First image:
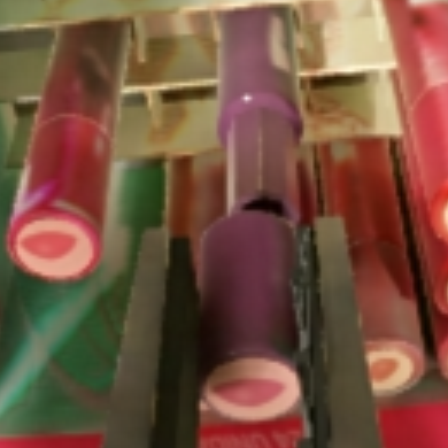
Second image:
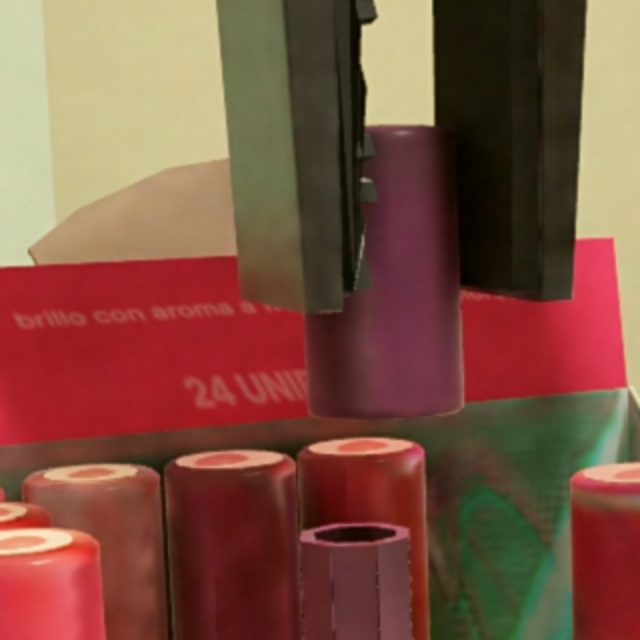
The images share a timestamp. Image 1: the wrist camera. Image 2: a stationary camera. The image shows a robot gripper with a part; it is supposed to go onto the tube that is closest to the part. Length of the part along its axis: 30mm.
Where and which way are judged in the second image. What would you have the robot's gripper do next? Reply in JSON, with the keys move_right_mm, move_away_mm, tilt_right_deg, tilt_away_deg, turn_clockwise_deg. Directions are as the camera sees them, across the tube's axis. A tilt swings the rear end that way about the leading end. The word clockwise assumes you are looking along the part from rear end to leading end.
{"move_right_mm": -3.9, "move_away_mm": 4.7, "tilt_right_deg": 0, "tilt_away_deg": -3, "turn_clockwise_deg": 0}
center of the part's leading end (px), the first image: (251, 247)
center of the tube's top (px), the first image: (263, 219)
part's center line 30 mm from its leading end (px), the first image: (252, 388)
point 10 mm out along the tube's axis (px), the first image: (264, 256)
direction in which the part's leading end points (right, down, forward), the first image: [0.01, -0.58, 0.82]
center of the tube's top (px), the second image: (354, 534)
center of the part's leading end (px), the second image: (386, 412)
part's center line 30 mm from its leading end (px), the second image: (374, 130)
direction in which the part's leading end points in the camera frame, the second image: [0.03, 0.99, 0.14]
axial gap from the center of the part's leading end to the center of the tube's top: 14 mm
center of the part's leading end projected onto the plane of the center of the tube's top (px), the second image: (390, 541)
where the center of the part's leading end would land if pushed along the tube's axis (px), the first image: (250, 193)
